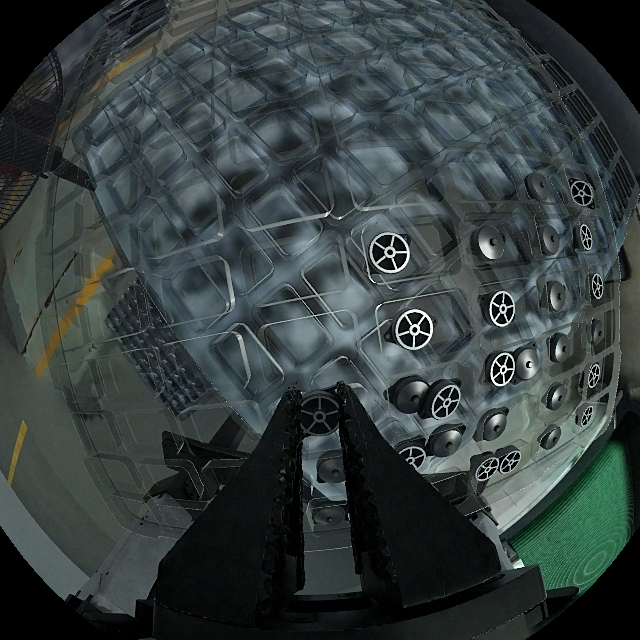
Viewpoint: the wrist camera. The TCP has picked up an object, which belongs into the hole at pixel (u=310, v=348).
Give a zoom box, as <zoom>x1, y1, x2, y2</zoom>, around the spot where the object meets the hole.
<zoom>210, 170, 520, 480</zoom>
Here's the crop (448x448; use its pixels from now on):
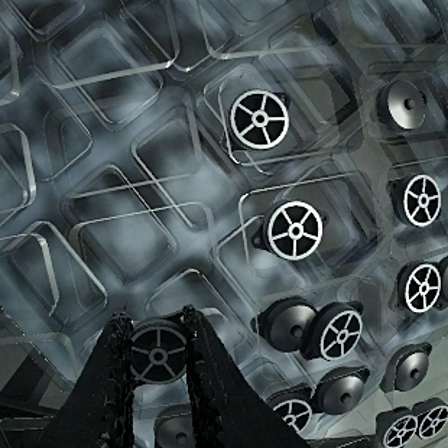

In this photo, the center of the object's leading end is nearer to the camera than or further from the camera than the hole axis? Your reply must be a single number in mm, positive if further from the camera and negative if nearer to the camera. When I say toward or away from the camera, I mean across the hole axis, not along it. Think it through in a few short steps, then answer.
Leading end at (158, 347), hole at (145, 258)
Gap along the axis ≈ 4.4 mm
Pushed straight in, it lands at (158, 341)
Its miss has a component of 82.3 px further from the camera
Scale that way ≈ 3.31 px/mm
Offset = 82.3 / 3.31 = 24.9 mm
Answer: 24.9

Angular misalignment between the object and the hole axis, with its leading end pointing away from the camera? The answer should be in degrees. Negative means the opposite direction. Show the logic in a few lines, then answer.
If it were straight, the object would be seen about 25° from end-on
It's seen about 21° from end-on
Its rear end leans 25 - 21 = 4° nearer to the camera, so its leading end points further from the camera
Answer: 4

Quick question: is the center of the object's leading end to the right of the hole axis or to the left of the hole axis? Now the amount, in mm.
5.2 mm right
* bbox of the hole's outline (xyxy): [63, 197, 226, 314]
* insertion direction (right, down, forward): [0.00, -0.09, 1.00]
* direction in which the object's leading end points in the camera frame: [0.00, -0.02, 1.00]
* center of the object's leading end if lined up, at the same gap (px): (144, 261)
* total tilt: 4 deg
